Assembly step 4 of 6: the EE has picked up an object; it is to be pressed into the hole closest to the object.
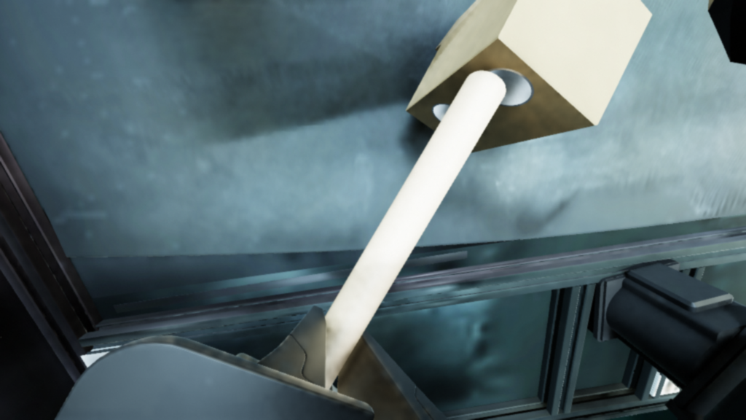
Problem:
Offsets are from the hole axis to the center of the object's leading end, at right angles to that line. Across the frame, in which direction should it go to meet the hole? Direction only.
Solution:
right
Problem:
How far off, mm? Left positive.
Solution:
6.1 mm
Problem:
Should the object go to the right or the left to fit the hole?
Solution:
It should go to the right.
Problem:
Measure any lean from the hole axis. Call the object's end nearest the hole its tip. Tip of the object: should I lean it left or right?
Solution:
Left.
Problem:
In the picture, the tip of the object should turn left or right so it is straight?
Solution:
left
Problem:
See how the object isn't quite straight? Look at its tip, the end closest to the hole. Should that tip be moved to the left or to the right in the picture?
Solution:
Left
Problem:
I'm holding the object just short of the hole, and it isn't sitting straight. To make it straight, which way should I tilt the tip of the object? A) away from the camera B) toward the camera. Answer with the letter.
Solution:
A
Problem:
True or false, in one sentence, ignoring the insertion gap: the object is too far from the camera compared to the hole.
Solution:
False, it is not too far from the camera.
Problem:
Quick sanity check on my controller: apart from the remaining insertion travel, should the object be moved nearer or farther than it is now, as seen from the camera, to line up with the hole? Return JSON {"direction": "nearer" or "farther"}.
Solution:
{"direction": "farther"}
